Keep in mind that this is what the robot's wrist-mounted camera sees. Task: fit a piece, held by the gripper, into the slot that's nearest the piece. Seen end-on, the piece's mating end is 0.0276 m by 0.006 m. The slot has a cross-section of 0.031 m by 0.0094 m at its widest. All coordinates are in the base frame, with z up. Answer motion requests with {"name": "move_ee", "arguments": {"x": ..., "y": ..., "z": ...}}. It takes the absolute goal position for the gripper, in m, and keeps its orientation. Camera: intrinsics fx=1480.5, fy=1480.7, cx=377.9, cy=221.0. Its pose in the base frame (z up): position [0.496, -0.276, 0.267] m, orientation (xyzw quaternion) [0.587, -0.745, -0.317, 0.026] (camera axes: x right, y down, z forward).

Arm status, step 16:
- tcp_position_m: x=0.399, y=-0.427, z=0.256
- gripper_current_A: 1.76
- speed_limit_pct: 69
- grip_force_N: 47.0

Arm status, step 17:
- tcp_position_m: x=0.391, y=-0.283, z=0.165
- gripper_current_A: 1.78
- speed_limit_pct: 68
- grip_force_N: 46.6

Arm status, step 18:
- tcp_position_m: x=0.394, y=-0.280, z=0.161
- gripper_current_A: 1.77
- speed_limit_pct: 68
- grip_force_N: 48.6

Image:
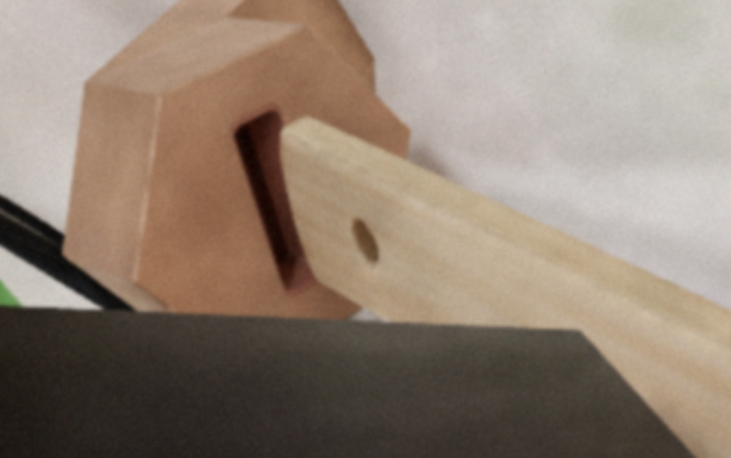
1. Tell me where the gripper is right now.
x=0.394, y=-0.280, z=0.161
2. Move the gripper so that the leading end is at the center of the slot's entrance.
{"name": "move_ee", "arguments": {"x": 0.388, "y": -0.270, "z": 0.151}}
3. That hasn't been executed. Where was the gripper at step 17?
x=0.391, y=-0.283, z=0.165
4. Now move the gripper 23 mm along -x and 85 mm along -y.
{"name": "move_ee", "arguments": {"x": 0.371, "y": -0.365, "z": 0.161}}
